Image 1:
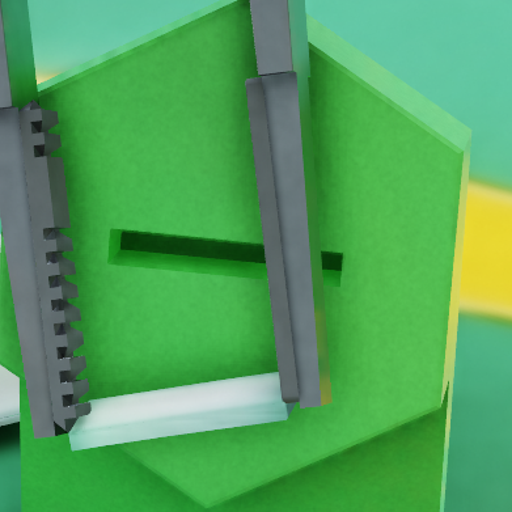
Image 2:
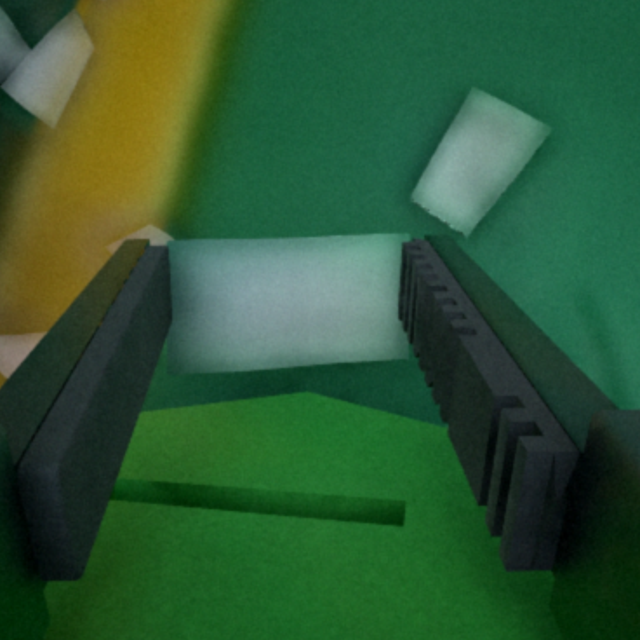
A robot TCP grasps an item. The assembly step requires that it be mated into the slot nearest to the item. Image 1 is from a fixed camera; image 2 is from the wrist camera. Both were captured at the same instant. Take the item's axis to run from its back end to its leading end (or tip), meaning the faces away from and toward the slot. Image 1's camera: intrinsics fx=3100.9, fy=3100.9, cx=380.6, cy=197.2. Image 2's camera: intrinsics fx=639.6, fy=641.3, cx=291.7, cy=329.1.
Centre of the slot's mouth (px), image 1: (224, 257)
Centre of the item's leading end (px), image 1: (198, 391)
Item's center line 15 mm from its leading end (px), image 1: (185, 416)
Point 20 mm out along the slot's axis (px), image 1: (207, 283)
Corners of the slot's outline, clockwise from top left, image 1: (110, 228), (343, 252), (340, 288), (107, 264)
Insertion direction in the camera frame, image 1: [0.10, -0.20, 0.98]
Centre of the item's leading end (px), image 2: (288, 368)
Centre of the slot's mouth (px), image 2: (246, 499)
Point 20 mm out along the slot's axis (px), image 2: (241, 353)
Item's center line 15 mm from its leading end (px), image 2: (285, 273)
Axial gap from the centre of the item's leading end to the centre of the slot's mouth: 11.9 mm
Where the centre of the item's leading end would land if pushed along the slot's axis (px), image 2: (289, 438)
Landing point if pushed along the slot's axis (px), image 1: (208, 374)
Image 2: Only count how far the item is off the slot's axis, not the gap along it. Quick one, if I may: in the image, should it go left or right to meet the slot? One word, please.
left
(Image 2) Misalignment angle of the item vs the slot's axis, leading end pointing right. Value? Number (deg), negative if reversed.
+0.5
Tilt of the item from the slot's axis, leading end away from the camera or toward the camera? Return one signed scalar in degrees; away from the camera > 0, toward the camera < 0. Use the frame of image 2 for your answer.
-1.4
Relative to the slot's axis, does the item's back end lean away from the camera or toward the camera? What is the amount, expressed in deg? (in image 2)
Away, 1.4 degrees
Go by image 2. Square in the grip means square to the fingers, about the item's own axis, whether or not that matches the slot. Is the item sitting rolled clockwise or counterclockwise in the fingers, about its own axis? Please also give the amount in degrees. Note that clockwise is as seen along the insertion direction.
Counterclockwise, 1.5 degrees
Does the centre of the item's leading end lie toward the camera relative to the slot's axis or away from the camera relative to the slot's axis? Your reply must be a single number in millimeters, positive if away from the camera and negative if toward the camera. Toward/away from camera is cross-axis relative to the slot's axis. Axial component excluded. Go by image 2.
+20.3
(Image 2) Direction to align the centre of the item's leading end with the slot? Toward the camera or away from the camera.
Toward
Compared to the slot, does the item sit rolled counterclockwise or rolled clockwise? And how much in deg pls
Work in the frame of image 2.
Counterclockwise, 14.5 degrees
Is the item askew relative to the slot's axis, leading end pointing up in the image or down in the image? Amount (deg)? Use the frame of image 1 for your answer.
Up, 1.3 degrees
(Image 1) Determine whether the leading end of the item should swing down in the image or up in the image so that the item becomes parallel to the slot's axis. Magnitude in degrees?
Down, 1.3 degrees
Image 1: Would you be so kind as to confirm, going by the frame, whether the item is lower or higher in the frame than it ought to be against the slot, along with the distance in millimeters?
Lower, 21.1 mm
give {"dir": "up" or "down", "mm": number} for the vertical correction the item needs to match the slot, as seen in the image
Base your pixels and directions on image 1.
{"dir": "up", "mm": 21.1}
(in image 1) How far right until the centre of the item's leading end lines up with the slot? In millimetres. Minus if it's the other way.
+3.1
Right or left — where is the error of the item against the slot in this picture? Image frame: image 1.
Left
